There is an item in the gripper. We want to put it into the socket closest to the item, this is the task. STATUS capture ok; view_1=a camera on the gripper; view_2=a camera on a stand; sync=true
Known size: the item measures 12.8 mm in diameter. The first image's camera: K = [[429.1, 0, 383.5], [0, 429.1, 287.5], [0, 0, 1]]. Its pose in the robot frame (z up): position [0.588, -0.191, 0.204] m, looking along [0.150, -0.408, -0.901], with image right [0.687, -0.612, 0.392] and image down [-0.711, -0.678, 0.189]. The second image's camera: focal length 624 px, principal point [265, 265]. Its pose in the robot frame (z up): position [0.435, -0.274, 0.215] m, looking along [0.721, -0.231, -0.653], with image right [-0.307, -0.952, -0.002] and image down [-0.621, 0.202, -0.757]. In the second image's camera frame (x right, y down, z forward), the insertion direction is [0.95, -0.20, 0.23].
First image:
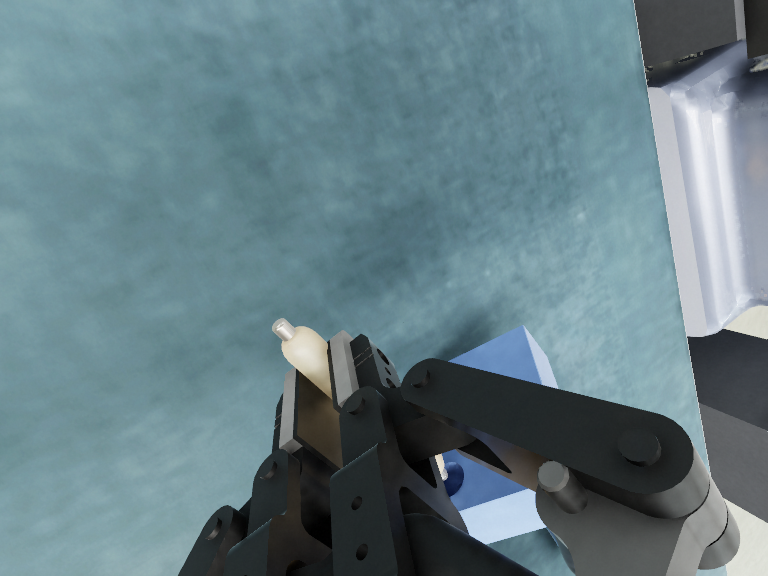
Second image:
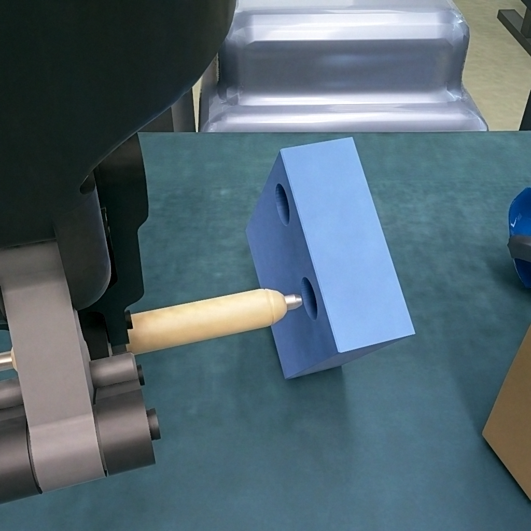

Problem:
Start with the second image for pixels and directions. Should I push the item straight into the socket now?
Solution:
Yes. It's lined up and straight, so push it straight in.
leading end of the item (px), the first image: [444, 476]
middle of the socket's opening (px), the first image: [448, 479]
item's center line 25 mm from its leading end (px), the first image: [410, 445]
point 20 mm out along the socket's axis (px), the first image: [420, 454]
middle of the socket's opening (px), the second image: [309, 298]
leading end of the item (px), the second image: [301, 299]
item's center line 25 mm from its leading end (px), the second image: [229, 314]
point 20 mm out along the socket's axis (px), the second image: [252, 311]
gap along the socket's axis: 3 mm
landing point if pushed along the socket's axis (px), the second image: [309, 298]
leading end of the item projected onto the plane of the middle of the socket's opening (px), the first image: [448, 480]
